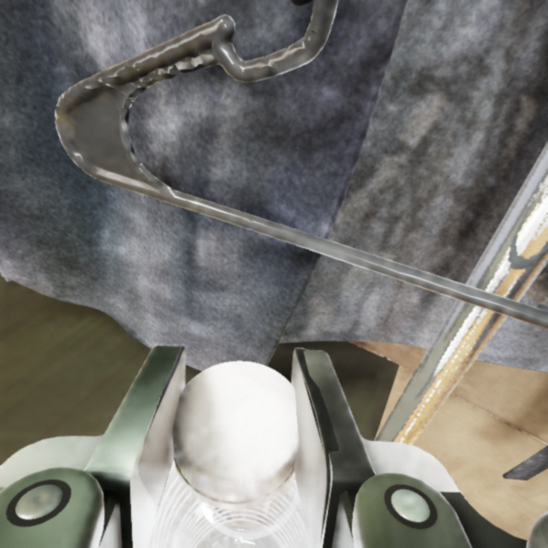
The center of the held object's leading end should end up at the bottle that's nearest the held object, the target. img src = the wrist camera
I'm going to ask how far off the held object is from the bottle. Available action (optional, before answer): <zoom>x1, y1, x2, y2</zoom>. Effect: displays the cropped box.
<zoom>120, 298, 370, 548</zoom>
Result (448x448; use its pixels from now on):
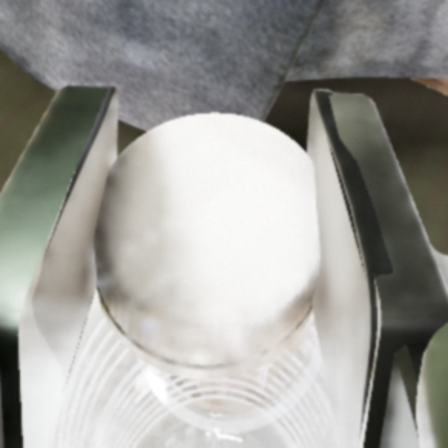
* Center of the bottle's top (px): [235, 283]
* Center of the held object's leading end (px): [211, 256]
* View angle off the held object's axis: 29°
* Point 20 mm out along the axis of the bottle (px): [243, 214]
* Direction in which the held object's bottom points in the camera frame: [-0.08, 0.80, 0.59]
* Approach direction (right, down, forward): [-0.08, 0.75, 0.66]
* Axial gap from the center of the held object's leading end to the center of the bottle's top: 13 mm
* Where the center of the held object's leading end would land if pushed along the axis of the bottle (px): [210, 298]
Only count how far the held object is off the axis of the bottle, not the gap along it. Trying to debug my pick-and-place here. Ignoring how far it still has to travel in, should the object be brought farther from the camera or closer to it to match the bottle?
Farther
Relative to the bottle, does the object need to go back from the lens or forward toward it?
Back from the lens, 2 mm.
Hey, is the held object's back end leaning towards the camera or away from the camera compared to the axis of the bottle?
Away
